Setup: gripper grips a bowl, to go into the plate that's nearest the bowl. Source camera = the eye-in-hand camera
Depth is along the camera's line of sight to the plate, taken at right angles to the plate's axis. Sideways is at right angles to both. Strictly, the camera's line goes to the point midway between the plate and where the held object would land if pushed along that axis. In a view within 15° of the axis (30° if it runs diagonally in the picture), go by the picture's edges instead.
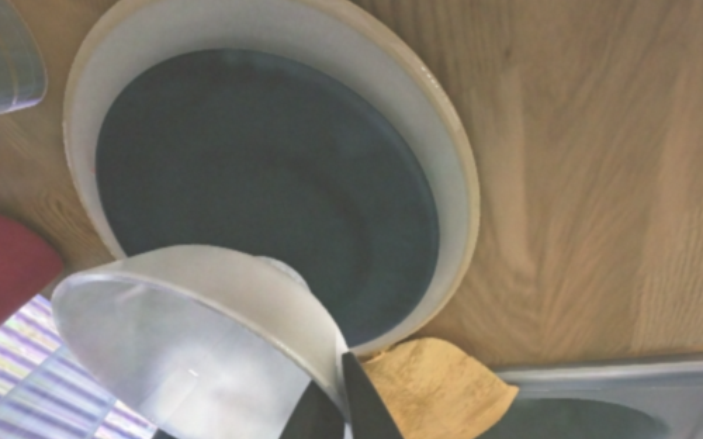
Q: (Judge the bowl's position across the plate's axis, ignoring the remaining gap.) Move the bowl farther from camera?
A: No

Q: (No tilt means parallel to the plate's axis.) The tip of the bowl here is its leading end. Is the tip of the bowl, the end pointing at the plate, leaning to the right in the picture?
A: Yes

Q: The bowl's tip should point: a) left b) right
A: a
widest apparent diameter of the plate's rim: 326 px
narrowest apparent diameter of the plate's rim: 240 px
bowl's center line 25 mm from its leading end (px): (254, 317)
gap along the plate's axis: 6.0 mm
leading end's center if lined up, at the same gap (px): (261, 269)
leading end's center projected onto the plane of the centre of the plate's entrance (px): (273, 287)
